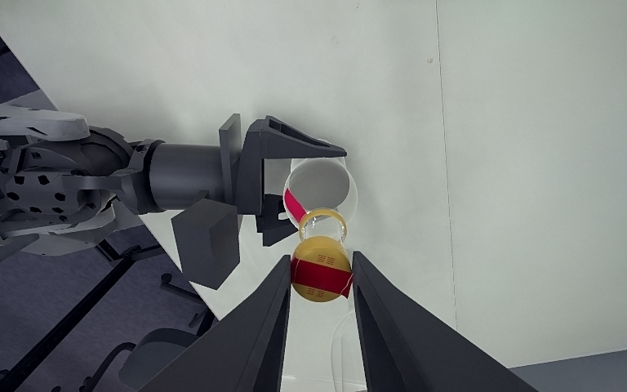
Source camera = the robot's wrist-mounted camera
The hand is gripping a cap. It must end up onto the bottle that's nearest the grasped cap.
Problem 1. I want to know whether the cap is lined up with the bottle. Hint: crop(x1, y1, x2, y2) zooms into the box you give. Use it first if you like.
crop(260, 190, 390, 320)
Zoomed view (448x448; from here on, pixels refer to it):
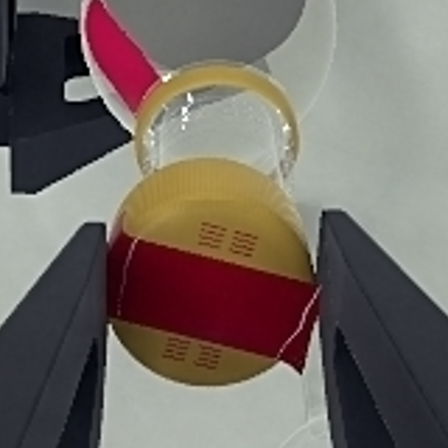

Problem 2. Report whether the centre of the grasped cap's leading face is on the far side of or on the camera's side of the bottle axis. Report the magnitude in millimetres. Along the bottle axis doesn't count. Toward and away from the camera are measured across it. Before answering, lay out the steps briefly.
Leading end at (207,250), bottle at (220,189)
Gap along the axis ≈ 19.8 mm
Pushed straight on, it lands at (204,167)
Its miss has a component of 22.5 px towards the camera
Scale that way ≈ 4.6 px/mm
Offset = 22.5 / 4.6 = 4.9 mm
Answer: 4.9 mm to the camera's side

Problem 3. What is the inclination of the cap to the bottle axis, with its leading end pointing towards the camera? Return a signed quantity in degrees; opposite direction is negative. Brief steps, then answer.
If it were straight, the cap would be seen about 44° from end-on
It's seen about 28° from end-on
Its rear end leans 44 - 28 = 16° towards the camera, so its leading end points away from the camera
Answer: -16

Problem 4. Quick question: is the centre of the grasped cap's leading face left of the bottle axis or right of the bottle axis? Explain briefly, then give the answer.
Leading end at (207,250), bottle at (220,189)
Gap along the axis ≈ 19.8 mm
Pushed straight on, it lands at (204,167)
Its miss has a component of 15.0 px left
Scale that way ≈ 5.76 px/mm
Offset = 15.0 / 5.76 = 2.6 mm
Answer: Left

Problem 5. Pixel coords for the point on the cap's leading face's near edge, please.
(202,157)

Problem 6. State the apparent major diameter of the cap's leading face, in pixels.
197

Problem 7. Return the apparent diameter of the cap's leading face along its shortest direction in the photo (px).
181

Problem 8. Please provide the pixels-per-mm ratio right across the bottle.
5.7

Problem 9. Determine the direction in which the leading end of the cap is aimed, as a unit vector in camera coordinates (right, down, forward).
[0.00, -0.21, 0.98]

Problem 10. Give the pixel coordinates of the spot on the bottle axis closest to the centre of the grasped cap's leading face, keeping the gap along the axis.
(225,273)

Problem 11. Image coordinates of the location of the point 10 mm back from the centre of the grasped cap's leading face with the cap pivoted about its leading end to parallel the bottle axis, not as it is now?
(208,302)

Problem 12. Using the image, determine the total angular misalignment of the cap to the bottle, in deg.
15
